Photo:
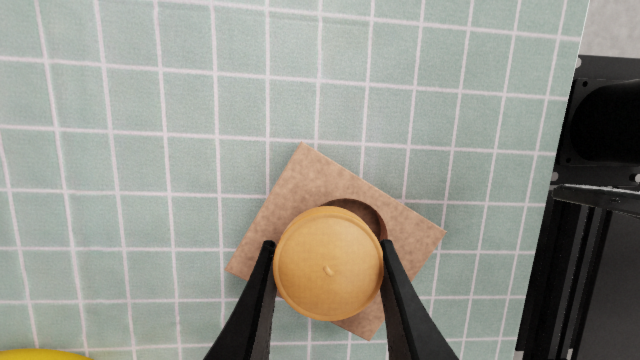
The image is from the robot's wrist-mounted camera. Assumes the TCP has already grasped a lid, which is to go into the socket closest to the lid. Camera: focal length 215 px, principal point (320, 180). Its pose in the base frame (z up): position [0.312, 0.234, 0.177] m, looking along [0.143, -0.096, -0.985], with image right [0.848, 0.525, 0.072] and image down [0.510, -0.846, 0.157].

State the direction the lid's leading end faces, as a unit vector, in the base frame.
[0.11, -0.05, -0.99]
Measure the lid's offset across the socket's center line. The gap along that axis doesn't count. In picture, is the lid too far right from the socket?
No
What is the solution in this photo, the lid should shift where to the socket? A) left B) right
B
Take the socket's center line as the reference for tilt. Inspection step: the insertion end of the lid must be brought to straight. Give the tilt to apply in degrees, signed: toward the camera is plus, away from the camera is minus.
6.6°
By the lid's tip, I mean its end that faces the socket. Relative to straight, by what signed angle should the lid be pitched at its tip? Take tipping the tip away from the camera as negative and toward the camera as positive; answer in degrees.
+6.6°
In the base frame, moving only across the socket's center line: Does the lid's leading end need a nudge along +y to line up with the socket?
yes
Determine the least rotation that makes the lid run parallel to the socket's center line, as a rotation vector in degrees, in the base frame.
[3, 7, 0]
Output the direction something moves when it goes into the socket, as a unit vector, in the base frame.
[0.00, 0.00, -1.00]
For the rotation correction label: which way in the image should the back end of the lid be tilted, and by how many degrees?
Right, 2.3°
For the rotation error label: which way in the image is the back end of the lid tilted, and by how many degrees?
Left, 2.3°
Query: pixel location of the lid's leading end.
(327, 254)
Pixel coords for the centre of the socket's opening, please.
(343, 242)
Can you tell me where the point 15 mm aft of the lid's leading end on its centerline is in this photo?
(328, 265)
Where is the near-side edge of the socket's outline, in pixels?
(331, 200)
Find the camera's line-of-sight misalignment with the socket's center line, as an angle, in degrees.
27.2
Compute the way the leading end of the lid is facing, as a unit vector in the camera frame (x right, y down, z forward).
[0.00, -0.06, 1.00]
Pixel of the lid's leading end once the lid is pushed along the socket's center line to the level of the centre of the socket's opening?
(325, 244)
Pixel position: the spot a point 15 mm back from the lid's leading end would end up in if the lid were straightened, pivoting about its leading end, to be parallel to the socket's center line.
(330, 267)
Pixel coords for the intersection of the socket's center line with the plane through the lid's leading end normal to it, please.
(348, 252)
